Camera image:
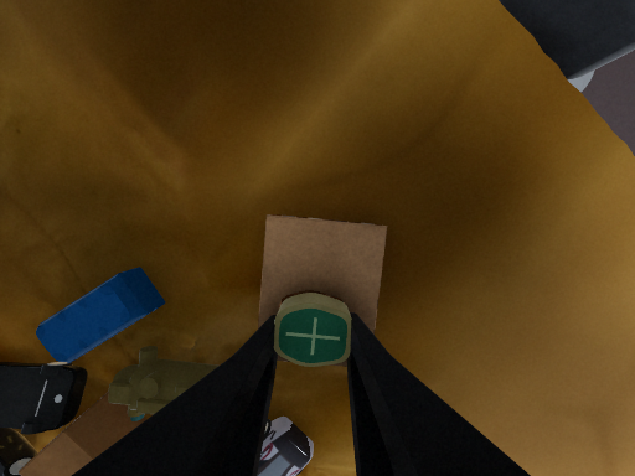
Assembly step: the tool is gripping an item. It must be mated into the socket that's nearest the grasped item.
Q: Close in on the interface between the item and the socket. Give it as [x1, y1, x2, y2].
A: [250, 250, 400, 400]
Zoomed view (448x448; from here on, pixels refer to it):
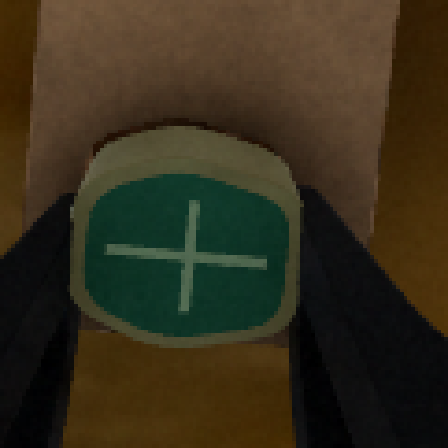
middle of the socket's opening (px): (183, 201)
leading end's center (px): (187, 210)
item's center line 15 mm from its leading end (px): (186, 252)
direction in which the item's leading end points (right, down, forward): [-0.01, -0.03, 1.00]
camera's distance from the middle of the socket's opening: 12.3 cm
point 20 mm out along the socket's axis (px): (181, 264)
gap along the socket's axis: 0.5 cm
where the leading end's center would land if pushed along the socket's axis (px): (187, 197)

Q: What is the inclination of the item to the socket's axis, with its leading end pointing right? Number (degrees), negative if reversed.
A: 0

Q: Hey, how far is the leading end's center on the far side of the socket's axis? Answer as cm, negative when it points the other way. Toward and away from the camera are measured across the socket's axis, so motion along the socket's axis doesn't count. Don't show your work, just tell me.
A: -0.1

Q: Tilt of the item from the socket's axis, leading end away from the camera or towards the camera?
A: away

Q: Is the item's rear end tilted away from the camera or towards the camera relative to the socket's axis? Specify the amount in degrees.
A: towards, 3°
